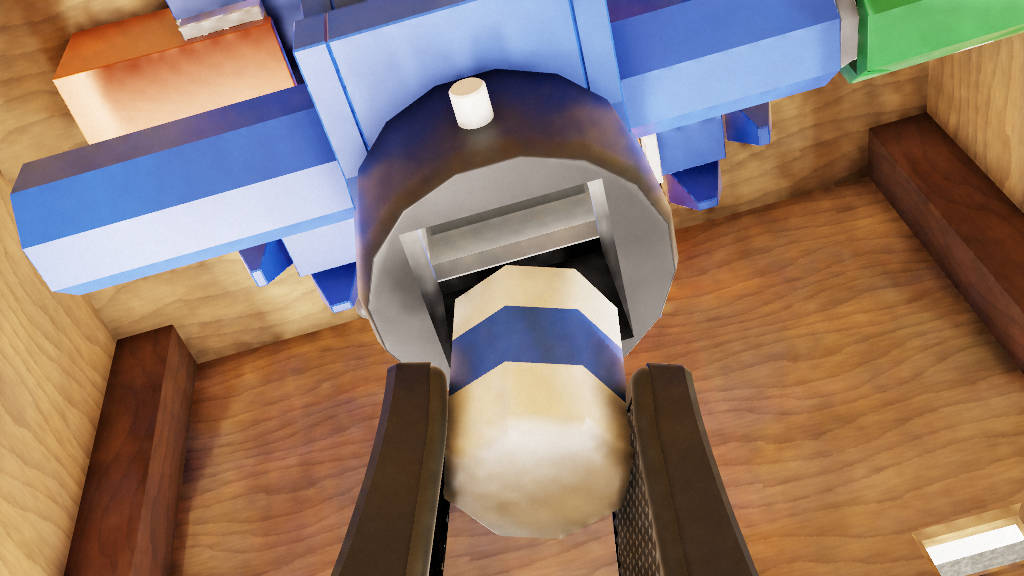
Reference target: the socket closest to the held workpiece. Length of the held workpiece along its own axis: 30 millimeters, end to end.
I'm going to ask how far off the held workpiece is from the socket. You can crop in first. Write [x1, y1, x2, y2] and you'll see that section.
[200, 16, 760, 576]
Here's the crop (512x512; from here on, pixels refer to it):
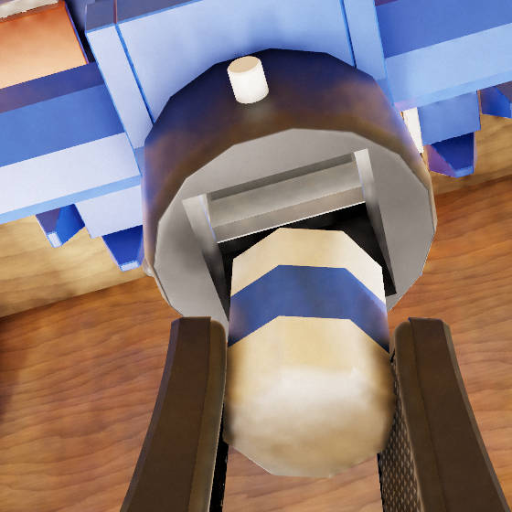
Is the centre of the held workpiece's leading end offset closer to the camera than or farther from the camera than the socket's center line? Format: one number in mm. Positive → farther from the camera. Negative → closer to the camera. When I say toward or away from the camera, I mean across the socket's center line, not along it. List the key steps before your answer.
Leading end at (304, 277), socket at (296, 250)
Gap along the axis ≈ 4.6 mm
Pushed straight in, it lands at (299, 257)
Its miss has a component of 8.5 px farther from the camera
Scale that way ≈ 4.86 px/mm
Offset = 8.5 / 4.86 = 1.7 mm
Answer: 1.7
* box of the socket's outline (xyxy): [180, 147, 397, 338]
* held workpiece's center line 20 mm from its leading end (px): (307, 375)
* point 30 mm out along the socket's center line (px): (333, 394)
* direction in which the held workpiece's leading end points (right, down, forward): [0.00, -0.64, 0.76]
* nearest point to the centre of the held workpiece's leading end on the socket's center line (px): (301, 269)
